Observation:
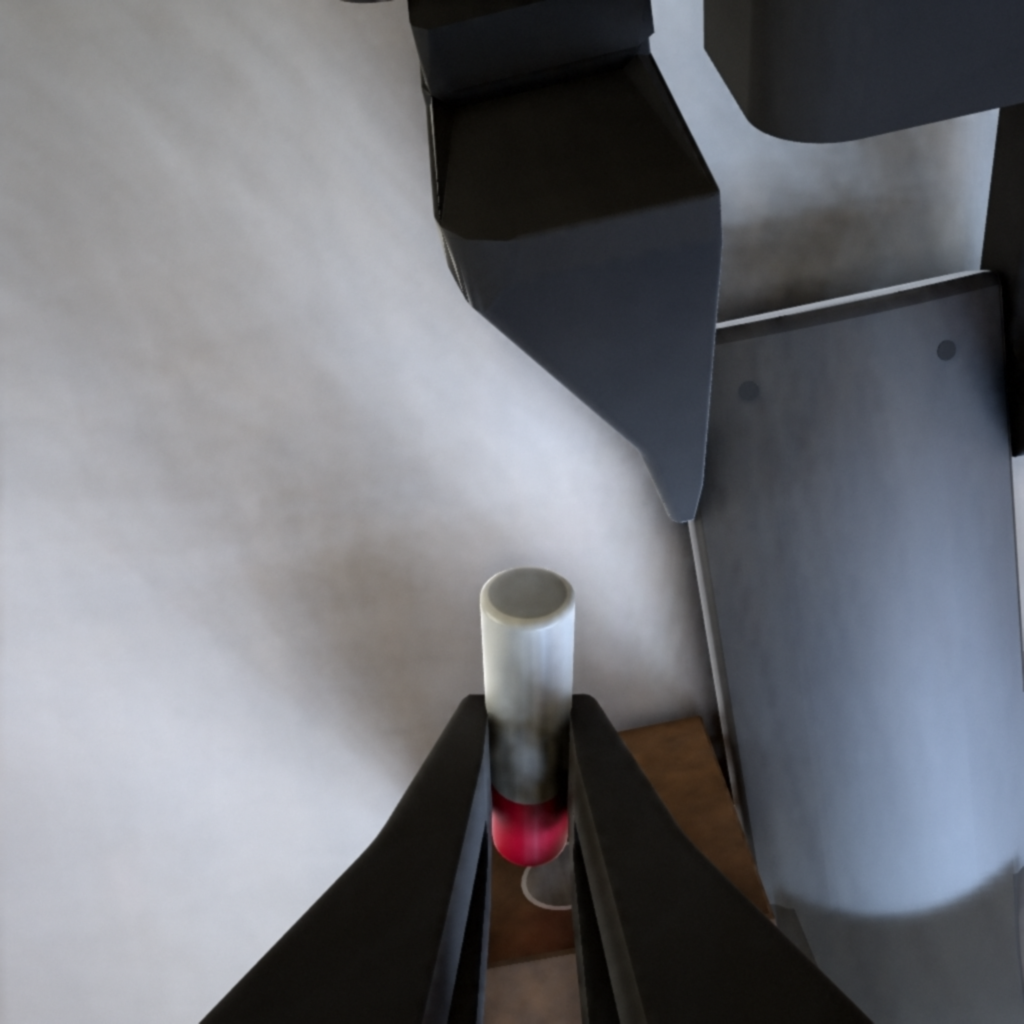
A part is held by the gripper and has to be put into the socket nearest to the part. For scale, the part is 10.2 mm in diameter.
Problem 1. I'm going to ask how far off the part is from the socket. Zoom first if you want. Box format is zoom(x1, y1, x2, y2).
zoom(260, 534, 750, 1024)
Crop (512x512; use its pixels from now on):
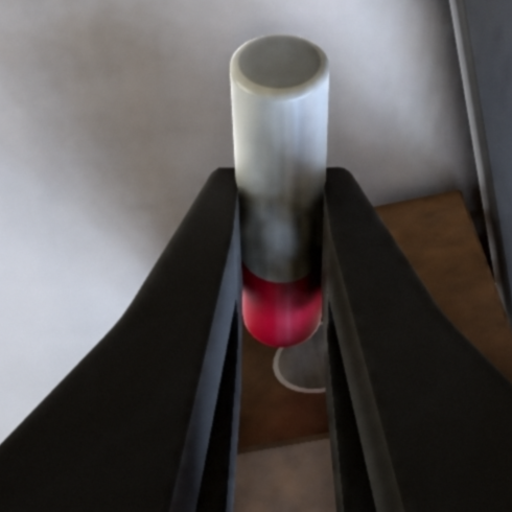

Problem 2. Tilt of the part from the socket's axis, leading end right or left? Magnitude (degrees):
9 deg left

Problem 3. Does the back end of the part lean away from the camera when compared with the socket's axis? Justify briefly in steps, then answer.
If it were straight, the part would be seen about 56° from end-on
It's seen about 34° from end-on
Its back end leans 56 - 34 = 22° towards the camera, so its leading end points away from the camera
Answer: no

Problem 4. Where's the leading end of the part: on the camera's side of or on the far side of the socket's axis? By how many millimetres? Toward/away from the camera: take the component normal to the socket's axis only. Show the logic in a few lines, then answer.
Leading end at [282, 319], socket at [324, 354]
Gap along the axis ≈ 6.5 mm
Pushed straight in, it lands at [293, 360]
Its miss has a component of 3.2 px away from the camera
Scale that way ≈ 4.86 px/mm
Offset = 3.2 / 4.86 = 0.7 mm
Answer: 0.7 mm to the far side
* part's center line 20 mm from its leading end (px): [281, 217]
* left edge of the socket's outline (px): [278, 368]
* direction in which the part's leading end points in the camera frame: [0.02, 0.82, 0.56]
